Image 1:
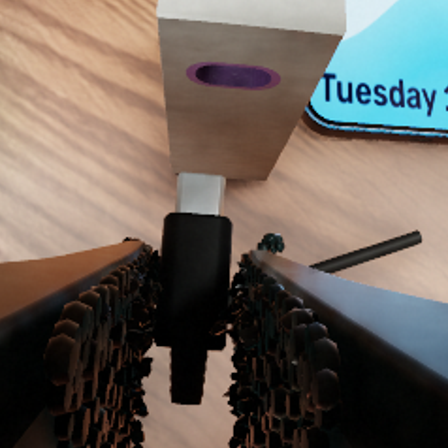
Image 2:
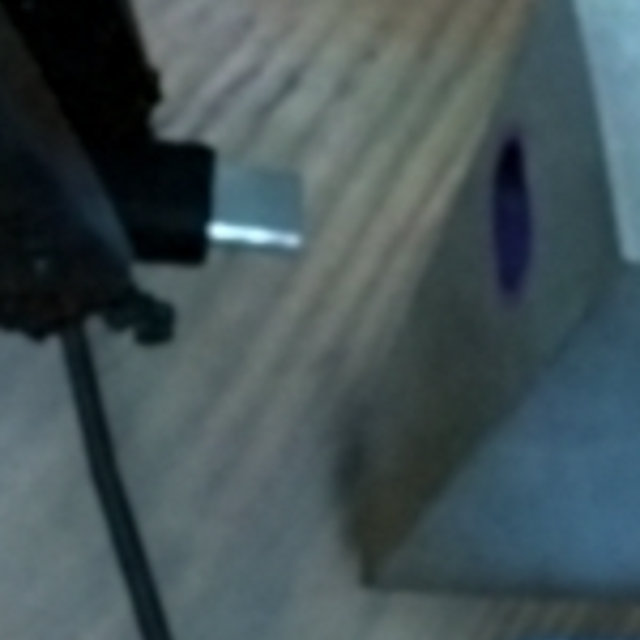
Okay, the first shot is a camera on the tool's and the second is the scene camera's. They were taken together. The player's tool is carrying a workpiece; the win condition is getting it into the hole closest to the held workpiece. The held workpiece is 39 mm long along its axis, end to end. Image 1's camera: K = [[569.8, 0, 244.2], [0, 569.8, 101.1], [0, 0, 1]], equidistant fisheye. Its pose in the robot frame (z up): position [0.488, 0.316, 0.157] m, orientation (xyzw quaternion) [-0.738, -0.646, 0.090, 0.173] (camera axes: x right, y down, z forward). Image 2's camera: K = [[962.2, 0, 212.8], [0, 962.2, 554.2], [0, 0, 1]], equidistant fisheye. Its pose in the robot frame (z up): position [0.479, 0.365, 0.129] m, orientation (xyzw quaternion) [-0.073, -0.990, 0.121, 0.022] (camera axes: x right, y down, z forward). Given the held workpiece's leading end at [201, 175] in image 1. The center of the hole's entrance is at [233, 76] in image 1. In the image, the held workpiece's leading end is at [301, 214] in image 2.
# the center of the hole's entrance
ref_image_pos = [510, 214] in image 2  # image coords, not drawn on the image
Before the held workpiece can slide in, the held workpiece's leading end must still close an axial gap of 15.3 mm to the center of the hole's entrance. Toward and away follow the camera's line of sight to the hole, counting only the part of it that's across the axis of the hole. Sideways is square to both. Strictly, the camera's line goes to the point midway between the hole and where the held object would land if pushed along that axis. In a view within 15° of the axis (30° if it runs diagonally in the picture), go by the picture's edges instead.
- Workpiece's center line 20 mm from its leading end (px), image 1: [193, 289]
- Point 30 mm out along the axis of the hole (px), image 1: [220, 255]
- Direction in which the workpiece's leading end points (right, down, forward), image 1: [0.05, -0.90, 0.44]
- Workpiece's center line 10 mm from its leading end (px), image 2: [183, 202]
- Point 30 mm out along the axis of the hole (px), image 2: [117, 180]
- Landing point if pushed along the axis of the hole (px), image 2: [477, 232]
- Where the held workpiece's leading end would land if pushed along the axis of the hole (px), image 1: [208, 94]

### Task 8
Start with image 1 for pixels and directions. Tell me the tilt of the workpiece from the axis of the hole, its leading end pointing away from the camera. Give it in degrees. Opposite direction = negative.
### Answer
4

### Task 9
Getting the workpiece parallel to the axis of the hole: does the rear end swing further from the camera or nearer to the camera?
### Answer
Further

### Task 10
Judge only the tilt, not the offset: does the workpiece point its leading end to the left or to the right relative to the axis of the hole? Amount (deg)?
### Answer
0°

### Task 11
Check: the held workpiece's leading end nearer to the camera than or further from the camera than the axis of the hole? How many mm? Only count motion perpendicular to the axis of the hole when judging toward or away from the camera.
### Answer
9 mm further

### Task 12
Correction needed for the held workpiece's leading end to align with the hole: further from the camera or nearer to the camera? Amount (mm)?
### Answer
9 mm nearer
